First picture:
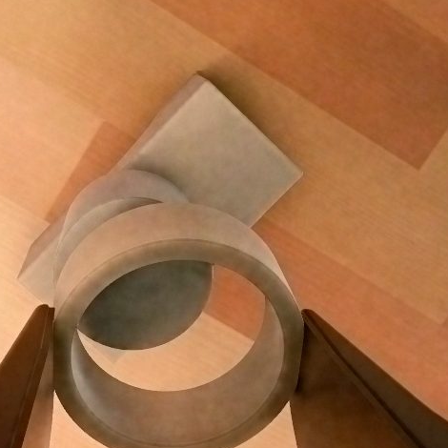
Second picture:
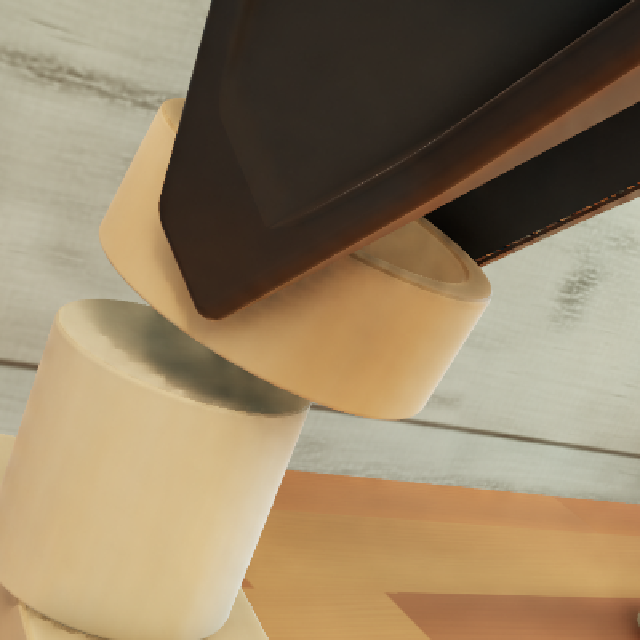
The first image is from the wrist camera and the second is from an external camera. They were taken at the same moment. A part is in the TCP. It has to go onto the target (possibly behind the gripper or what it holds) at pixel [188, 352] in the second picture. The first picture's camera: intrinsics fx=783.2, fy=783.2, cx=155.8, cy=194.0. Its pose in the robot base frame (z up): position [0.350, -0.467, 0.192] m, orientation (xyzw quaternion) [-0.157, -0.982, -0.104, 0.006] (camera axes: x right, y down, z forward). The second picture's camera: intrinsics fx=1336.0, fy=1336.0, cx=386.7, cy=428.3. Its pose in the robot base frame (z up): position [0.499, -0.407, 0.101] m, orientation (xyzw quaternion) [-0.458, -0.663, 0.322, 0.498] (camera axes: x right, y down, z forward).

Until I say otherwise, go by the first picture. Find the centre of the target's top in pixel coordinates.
x=133, y=275

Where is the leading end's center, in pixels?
x=170, y=309

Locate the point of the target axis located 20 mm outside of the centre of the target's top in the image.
x=135, y=315

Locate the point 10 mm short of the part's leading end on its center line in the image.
x=175, y=340

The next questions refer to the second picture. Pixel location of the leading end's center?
x=266, y=314

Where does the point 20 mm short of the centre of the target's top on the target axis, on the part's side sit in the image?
x=250, y=178

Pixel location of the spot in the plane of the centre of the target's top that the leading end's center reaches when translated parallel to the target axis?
x=247, y=363

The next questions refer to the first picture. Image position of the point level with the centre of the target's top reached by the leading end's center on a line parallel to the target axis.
x=168, y=298

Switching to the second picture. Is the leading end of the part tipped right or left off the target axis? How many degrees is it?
8.7° left

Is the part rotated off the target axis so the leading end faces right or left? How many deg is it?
8.7° left

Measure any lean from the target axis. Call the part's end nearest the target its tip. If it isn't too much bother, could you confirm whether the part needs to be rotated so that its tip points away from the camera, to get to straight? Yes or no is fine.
No

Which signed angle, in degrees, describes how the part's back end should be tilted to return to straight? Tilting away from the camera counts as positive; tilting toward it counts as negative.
+2.6°

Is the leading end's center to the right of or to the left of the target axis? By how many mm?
6.5 mm right

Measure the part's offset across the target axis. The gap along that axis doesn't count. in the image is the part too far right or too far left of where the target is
too far right

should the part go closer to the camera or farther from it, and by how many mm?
closer to the camera, 3.9 mm

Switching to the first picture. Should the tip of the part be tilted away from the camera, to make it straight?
Yes

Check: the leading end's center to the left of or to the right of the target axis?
Right

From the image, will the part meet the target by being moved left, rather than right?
Yes
